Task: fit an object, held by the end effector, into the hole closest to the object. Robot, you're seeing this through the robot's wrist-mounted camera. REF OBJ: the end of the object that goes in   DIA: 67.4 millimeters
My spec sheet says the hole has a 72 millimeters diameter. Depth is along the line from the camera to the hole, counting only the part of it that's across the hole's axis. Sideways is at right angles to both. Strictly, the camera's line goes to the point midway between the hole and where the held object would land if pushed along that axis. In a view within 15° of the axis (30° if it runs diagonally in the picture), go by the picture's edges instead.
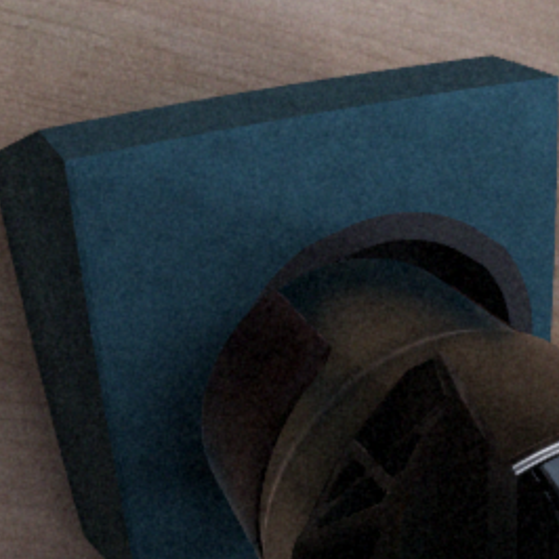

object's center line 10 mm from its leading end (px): (363, 415)
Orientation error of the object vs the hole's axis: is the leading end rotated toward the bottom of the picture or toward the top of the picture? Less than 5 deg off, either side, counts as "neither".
neither
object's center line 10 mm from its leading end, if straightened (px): (364, 414)
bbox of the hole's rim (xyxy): [249, 239, 510, 505]
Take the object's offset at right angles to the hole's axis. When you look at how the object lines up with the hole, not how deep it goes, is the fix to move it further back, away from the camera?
Yes
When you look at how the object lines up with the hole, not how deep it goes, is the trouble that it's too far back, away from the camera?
No
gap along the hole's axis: 18.9 mm
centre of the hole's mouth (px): (387, 377)
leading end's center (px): (343, 393)
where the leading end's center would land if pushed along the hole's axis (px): (307, 358)
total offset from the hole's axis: 23.2 mm
